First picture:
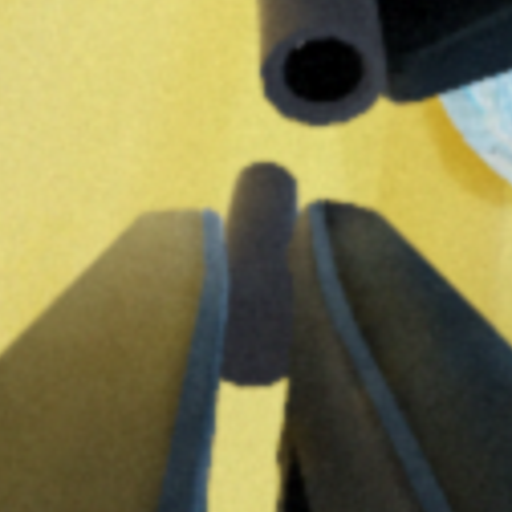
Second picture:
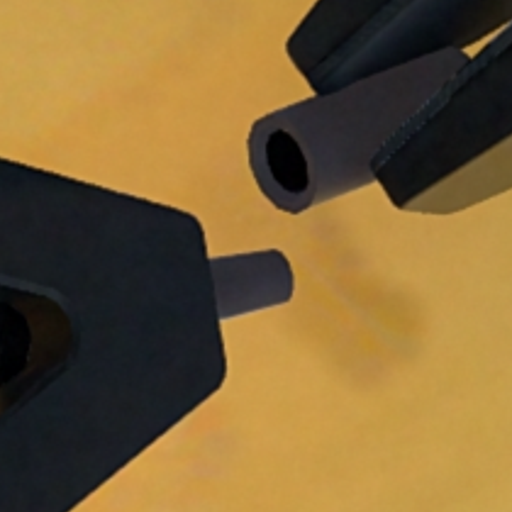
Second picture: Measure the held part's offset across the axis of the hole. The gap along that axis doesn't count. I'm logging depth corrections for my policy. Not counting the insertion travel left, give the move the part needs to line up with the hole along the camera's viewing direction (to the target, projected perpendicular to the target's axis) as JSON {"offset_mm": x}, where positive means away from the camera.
{"offset_mm": -4}
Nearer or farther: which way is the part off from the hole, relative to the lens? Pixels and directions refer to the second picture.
Farther
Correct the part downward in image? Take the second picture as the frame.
No
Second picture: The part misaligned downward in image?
Yes
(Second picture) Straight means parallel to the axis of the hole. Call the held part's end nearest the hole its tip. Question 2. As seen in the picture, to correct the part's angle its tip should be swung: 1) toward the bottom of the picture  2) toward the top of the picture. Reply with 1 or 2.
2
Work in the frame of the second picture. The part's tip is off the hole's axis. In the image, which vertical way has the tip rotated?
Down
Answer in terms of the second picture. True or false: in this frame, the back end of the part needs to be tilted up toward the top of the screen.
False
